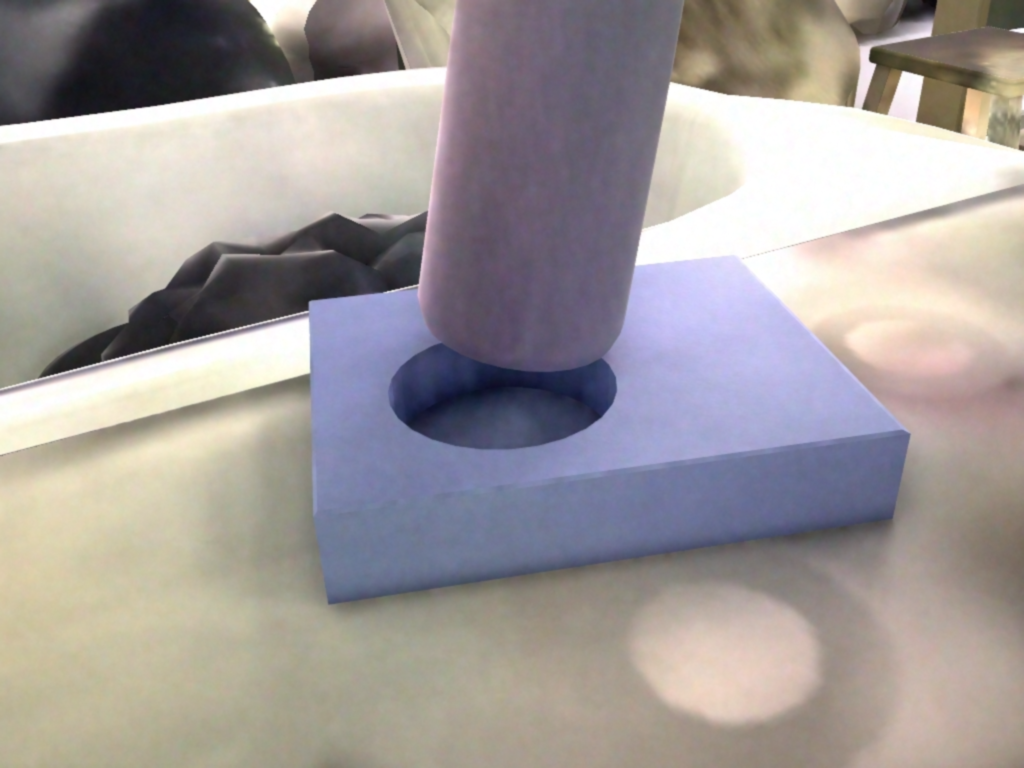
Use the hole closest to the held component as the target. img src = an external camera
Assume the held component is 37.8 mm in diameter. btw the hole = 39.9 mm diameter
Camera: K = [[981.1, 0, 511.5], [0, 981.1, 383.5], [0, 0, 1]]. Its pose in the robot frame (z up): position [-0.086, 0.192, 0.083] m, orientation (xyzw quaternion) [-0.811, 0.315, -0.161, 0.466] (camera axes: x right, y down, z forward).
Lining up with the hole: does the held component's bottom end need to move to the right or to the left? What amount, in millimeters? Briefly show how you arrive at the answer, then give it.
Lower end at [518, 323], hole at [502, 384]
Gap along the axis ≈ 4.9 mm
Pushed straight in, it lands at [519, 346]
Its miss has a component of 18.1 px to the right
Scale that way ≈ 5.51 px/mm
Offset = 18.1 / 5.51 = 3.3 mm
=> 3.3 mm left
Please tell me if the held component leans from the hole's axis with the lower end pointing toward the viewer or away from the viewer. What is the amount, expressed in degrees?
1° away
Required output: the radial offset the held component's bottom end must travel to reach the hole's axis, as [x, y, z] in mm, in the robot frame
[-11.3, -8.2, 0.0]
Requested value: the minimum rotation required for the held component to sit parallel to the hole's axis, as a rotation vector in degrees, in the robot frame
[-7, -7, 0]
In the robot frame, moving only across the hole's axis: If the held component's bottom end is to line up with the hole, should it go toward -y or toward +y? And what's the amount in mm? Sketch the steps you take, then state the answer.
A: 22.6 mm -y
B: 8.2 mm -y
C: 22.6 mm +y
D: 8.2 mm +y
Move to the right ≈ -3.3 mm, along [0.76, -0.65, 0.00]
Move away from the viewer ≈ -13.6 mm, along [0.65, 0.76, 0.00]
y: -3.3 × -0.65 + -13.6 × 0.76 = -8.2 mm
=> B
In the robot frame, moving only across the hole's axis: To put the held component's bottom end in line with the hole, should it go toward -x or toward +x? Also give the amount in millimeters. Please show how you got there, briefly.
Move to the right ≈ -3.3 mm, along [0.76, -0.65, 0.00]
Move away from the viewer ≈ -13.6 mm, along [0.65, 0.76, 0.00]
x: -3.3 × 0.76 + -13.6 × 0.65 = -11.3 mm
=> 11.3 mm -x
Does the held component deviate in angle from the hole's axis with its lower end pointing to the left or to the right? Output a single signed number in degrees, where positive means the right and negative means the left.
-10
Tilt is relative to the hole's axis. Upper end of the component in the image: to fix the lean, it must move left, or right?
left
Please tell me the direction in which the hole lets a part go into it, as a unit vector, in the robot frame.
[0.00, 0.00, -1.00]
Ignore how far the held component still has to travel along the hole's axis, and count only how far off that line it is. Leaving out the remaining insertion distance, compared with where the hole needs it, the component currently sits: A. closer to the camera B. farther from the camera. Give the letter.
B
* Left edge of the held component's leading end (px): [420, 312]
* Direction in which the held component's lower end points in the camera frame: [-0.13, 0.85, 0.52]
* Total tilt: 10°
